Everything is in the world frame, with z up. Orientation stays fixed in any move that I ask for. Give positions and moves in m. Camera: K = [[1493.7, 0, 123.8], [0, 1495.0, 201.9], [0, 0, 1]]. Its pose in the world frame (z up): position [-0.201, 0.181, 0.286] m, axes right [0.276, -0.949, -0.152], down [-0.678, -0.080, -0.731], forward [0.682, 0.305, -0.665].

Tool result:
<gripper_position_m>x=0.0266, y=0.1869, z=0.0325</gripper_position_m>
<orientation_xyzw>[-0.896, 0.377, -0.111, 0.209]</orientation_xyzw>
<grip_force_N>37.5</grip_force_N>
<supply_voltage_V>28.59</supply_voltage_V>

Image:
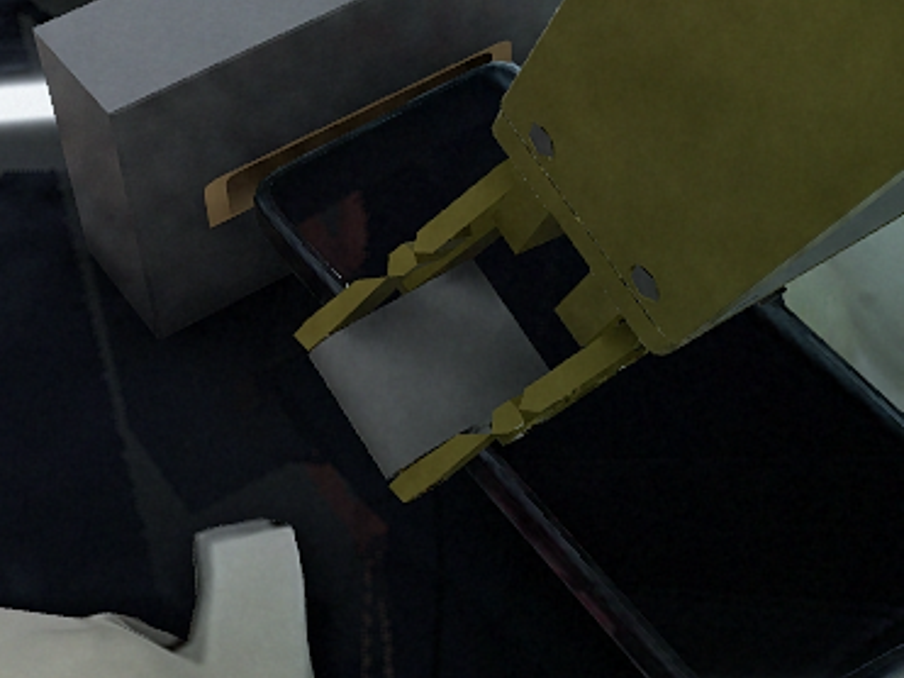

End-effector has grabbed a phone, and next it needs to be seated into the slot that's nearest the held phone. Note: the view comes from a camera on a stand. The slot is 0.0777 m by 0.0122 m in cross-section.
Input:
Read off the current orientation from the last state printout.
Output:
[-0.896, 0.377, -0.111, 0.209]
